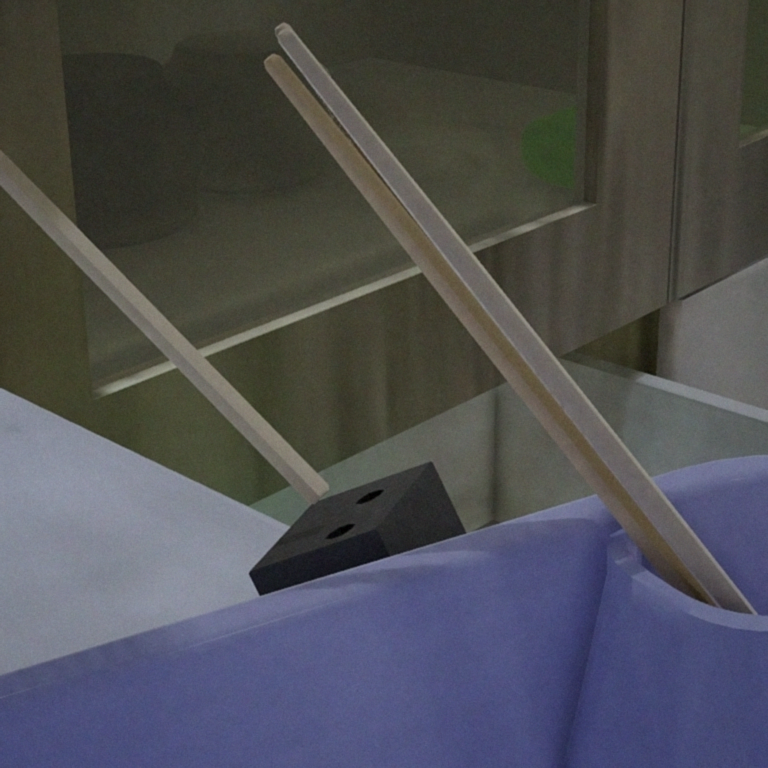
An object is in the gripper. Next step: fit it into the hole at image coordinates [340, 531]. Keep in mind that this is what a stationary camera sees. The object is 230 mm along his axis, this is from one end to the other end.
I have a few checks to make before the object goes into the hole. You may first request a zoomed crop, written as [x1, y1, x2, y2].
[220, 370, 420, 570]
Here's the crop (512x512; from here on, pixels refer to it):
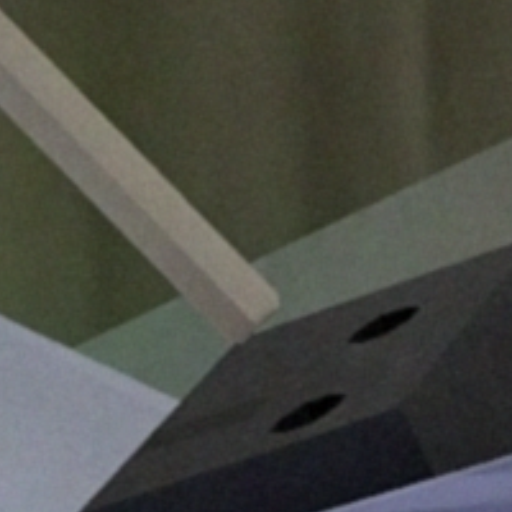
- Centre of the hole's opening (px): [308, 413]
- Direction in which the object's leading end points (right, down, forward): [0.70, 0.71, -0.06]
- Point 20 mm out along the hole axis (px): [213, 220]
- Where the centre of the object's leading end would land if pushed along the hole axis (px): [293, 393]
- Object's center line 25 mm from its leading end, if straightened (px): [142, 87]

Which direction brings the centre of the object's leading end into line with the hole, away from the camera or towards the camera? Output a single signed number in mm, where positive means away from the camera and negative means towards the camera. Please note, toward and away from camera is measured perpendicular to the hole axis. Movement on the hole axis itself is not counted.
-9

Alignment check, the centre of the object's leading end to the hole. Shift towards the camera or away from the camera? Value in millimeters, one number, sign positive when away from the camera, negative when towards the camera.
-9

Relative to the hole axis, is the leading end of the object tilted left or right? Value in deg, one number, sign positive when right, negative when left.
18

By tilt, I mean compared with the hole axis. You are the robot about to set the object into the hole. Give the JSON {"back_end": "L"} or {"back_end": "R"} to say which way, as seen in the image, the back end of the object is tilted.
{"back_end": "L"}

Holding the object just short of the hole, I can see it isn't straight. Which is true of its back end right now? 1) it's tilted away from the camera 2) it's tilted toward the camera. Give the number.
1

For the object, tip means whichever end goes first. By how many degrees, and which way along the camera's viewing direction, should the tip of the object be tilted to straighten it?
15° away from the camera
